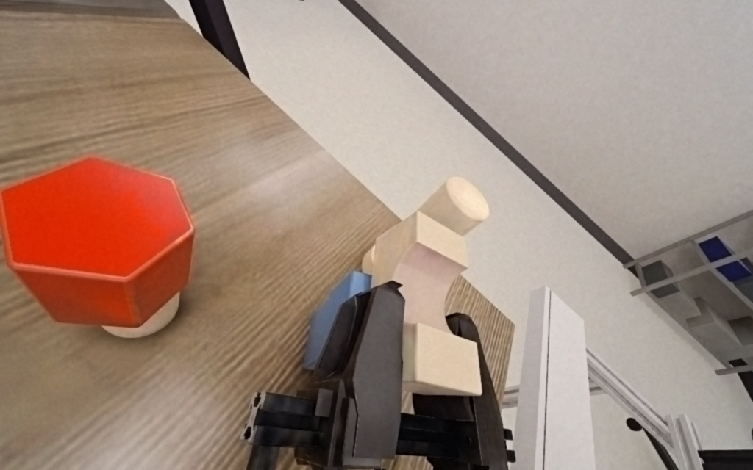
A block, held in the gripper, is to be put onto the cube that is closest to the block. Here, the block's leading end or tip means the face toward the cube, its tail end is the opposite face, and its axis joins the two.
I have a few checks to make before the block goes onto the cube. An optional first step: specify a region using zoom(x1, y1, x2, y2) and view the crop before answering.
zoom(260, 220, 510, 470)
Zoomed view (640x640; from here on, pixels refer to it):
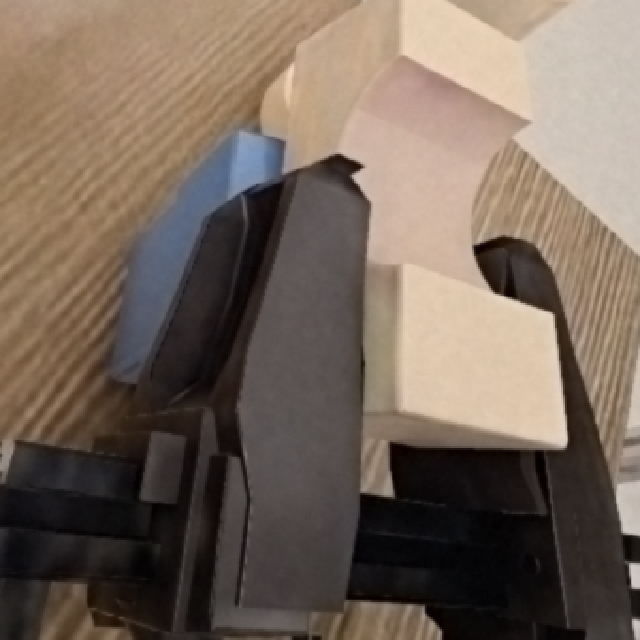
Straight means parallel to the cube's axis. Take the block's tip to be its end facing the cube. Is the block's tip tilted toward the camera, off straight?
Yes.
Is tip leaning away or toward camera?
toward
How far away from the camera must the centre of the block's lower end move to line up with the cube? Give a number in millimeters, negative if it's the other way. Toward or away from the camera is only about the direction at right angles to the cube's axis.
-2
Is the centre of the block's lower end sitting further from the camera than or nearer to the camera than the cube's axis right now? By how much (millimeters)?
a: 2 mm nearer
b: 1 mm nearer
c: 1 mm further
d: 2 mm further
d
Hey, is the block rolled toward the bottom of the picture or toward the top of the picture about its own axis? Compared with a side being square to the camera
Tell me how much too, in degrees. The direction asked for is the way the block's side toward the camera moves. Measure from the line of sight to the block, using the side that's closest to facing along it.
30° up
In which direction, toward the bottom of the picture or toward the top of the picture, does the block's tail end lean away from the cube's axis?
Down
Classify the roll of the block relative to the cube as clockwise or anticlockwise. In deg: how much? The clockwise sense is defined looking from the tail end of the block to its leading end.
1° clockwise
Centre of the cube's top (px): [304, 219]
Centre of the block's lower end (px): [349, 229]
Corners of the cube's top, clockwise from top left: [232, 121], [372, 164], [381, 323], [218, 290]
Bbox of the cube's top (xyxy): [218, 121, 381, 323]
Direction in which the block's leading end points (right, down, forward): [-0.60, 0.41, 0.69]
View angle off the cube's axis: 38°
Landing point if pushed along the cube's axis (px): [330, 241]
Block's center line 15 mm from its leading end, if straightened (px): [402, 195]
